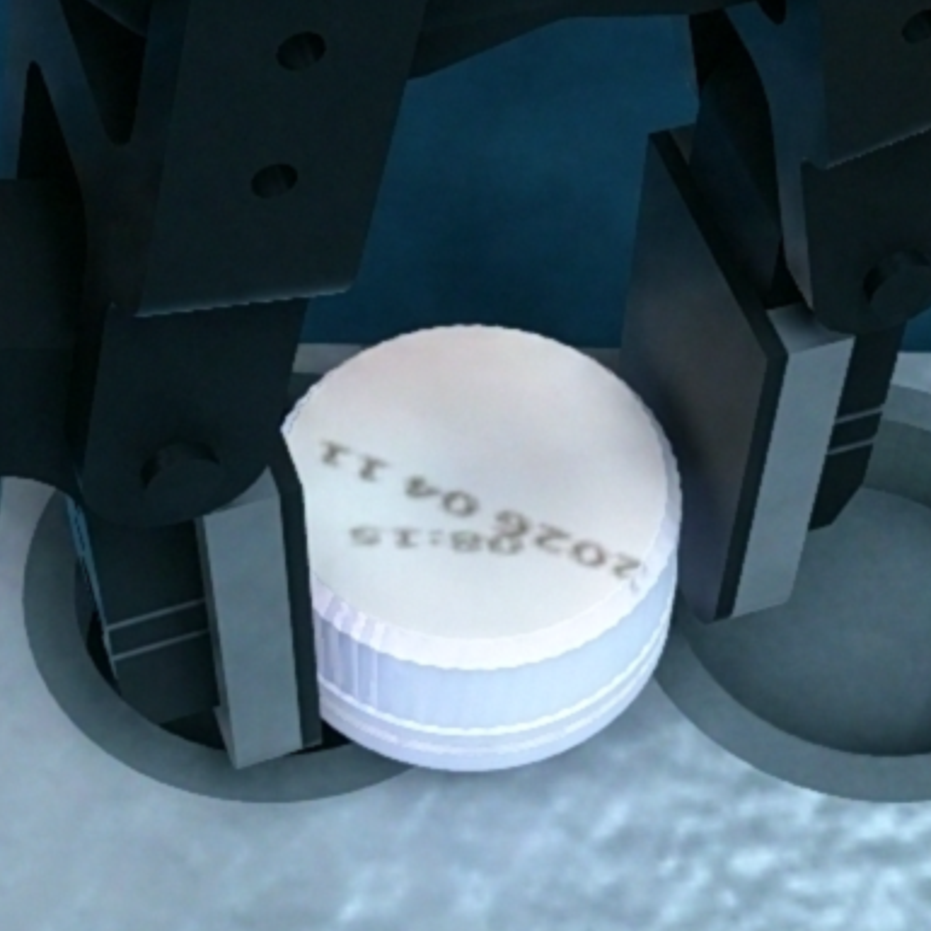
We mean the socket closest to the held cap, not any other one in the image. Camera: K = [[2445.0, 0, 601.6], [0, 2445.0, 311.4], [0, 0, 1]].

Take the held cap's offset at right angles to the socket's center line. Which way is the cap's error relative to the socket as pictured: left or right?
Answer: Right
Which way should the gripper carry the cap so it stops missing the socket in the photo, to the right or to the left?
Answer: It should carry it to the left.
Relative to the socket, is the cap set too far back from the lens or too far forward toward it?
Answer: Too far forward toward the lens, 3 mm.
